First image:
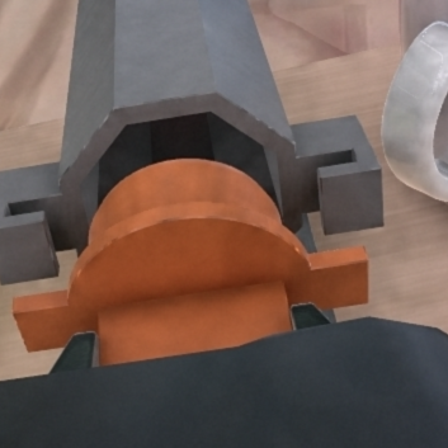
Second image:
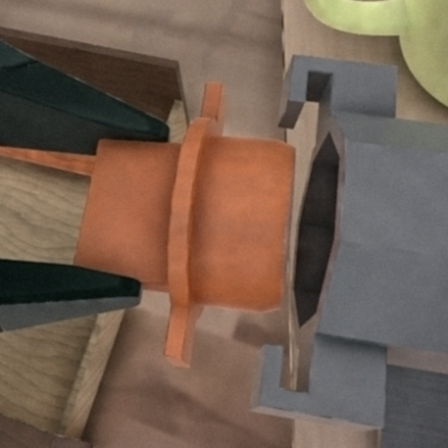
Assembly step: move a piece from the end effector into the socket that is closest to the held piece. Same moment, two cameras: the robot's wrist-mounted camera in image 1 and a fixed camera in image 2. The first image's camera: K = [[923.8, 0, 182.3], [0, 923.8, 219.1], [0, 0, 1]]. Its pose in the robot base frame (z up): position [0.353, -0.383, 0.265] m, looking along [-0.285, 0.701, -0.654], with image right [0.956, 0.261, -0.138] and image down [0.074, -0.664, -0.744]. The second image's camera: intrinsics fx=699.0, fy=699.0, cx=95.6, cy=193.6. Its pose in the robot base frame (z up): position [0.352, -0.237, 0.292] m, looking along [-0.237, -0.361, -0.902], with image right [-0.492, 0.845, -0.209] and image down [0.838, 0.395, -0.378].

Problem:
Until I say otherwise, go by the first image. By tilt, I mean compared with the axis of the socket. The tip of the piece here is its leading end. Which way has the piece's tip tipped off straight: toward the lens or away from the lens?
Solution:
Toward the lens, by 10°.
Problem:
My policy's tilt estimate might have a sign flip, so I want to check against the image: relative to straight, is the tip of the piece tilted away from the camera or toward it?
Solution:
The tip is tilted toward the camera.
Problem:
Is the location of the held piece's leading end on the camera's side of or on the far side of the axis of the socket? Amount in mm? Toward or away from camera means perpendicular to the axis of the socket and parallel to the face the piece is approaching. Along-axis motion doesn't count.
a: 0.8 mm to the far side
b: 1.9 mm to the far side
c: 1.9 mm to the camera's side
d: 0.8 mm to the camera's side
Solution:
b
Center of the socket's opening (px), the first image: [183, 204]
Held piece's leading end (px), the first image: [184, 226]
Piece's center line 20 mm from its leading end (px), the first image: [192, 300]
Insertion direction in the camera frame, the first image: [-0.06, -0.54, 0.84]
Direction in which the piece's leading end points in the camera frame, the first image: [-0.07, -0.68, 0.73]
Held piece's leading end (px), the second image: [288, 227]
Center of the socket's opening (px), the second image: [314, 230]
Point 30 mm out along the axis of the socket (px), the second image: [175, 210]
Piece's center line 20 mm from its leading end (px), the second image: [197, 219]
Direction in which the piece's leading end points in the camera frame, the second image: [0.95, 0.08, -0.30]
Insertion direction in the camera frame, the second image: [0.98, 0.14, -0.13]
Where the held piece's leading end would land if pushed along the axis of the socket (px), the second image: [312, 231]
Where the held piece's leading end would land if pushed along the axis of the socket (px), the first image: [182, 212]
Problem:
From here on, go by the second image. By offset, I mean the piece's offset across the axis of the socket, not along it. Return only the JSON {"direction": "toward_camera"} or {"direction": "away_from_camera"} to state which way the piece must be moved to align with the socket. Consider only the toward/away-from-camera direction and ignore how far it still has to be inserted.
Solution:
{"direction": "toward_camera"}
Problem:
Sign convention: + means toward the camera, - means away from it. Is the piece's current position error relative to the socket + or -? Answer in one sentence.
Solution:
The error is -.
